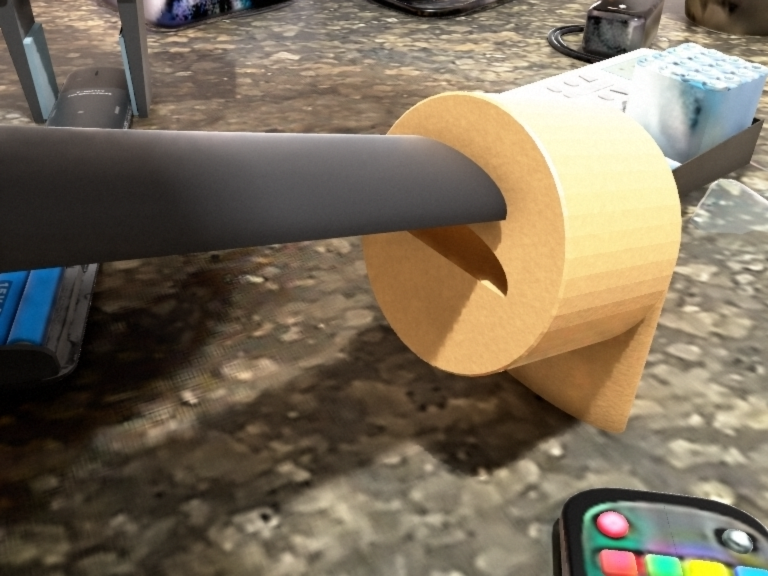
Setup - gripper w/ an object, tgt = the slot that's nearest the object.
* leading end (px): (448, 165)
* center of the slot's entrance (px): (449, 237)
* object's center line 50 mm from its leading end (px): (252, 168)
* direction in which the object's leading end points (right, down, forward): [0.75, -0.11, 0.65]
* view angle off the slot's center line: 44.4 degrees
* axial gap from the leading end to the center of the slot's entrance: 2.3 mm
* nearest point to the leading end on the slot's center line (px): (442, 238)
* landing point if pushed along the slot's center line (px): (455, 165)
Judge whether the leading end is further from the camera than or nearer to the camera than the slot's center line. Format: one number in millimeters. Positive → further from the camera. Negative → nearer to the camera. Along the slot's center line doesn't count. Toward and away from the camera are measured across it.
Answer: -3.4
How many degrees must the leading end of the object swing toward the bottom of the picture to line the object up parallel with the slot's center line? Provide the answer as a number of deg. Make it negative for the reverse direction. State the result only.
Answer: -0.6
